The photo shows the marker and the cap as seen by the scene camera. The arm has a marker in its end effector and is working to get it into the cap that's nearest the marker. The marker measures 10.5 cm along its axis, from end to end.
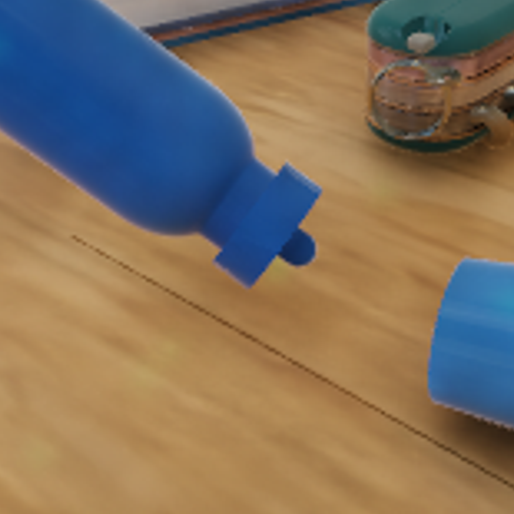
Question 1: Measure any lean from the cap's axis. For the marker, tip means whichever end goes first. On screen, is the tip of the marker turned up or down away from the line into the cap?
down
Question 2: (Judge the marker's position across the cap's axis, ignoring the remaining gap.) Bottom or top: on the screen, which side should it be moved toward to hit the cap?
bottom
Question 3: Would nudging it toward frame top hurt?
Yes
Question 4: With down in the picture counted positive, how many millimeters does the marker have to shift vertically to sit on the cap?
4.0 mm
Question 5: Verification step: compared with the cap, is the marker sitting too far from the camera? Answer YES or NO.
NO
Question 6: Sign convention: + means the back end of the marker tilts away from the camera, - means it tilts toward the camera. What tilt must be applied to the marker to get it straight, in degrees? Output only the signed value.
+22.2
